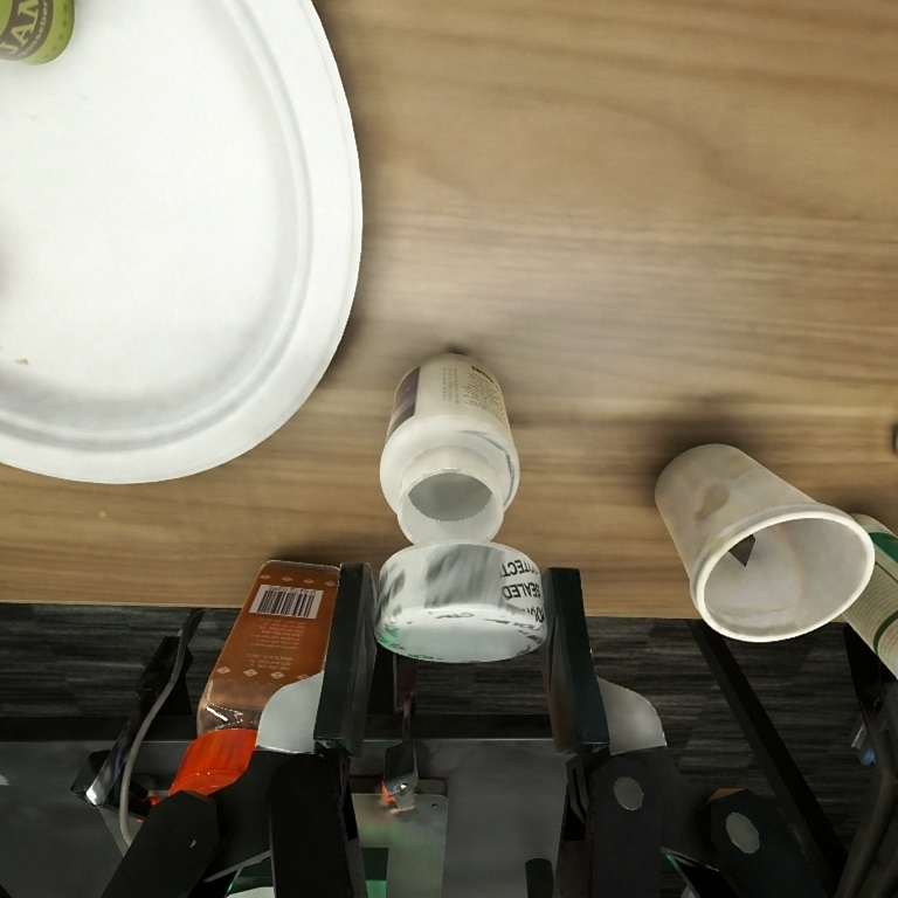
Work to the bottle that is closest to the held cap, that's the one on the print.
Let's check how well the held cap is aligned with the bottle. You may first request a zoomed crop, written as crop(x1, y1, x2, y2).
crop(360, 380, 670, 690)
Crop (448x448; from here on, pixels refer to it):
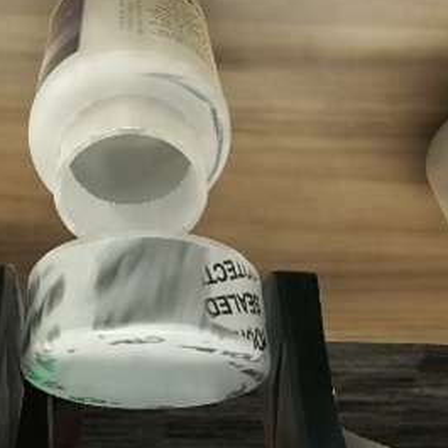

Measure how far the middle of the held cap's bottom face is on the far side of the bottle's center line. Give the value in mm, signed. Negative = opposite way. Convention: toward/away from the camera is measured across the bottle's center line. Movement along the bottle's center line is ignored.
-0.5

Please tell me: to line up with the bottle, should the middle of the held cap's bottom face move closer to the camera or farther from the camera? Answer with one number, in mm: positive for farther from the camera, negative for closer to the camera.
+0.5

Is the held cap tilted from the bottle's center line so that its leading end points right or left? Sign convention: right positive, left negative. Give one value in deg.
+2

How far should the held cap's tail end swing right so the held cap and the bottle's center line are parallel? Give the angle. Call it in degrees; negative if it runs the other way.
+2

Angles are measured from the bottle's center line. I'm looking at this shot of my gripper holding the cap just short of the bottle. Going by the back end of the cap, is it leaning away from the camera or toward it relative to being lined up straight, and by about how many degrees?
Away from the camera, 24°

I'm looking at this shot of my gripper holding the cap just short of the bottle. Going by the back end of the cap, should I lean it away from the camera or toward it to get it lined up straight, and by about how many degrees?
Toward the camera, 24°

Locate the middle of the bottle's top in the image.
[130, 194]

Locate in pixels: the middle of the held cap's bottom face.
[143, 278]

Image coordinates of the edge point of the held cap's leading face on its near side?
[141, 225]

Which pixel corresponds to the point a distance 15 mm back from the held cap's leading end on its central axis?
[143, 367]

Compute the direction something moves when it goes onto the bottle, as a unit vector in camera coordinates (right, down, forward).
[-0.01, -0.47, 0.88]

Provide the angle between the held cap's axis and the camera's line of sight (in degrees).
66°

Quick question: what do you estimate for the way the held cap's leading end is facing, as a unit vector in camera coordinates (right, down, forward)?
[0.01, -0.79, 0.61]

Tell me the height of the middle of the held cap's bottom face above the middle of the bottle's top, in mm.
25.5 mm

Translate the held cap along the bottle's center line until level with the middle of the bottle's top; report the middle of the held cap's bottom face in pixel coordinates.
[140, 191]

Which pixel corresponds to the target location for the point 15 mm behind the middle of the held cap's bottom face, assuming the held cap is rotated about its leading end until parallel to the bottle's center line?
[145, 346]
